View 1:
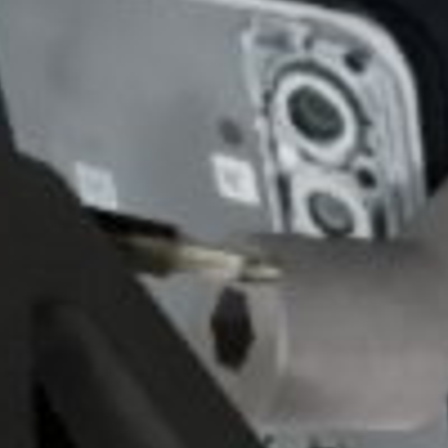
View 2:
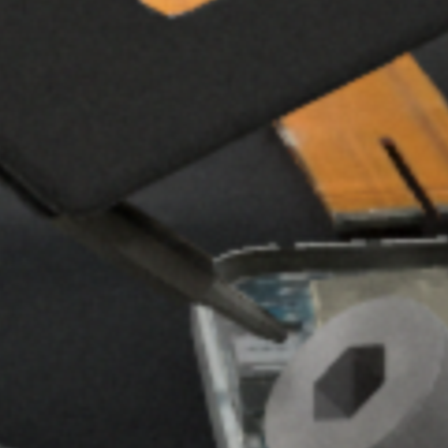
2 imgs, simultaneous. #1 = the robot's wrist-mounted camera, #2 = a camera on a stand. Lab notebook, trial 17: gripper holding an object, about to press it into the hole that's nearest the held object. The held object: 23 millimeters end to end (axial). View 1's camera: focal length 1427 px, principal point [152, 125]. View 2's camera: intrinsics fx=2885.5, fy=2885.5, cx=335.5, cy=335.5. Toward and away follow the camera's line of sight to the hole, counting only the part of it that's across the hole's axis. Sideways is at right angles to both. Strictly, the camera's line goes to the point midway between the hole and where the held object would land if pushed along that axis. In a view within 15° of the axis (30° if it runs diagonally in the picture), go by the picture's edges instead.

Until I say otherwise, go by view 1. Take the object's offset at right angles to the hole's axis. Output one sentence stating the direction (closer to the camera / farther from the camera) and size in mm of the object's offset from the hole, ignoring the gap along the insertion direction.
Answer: The object is 8.5 mm closer to the camera.
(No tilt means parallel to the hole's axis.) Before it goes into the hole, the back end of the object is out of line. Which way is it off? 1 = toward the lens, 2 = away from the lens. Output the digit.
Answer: 2
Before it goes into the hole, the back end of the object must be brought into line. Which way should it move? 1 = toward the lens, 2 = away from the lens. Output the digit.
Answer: 1
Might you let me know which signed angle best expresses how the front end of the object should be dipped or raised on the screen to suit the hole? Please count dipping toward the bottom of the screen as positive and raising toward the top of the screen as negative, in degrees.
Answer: -9°
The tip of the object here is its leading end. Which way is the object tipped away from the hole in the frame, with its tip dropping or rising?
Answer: dropping
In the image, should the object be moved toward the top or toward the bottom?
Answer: Bottom
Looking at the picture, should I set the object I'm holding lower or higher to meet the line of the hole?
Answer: lower
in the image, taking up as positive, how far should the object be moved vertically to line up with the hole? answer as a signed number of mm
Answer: -4.4 mm
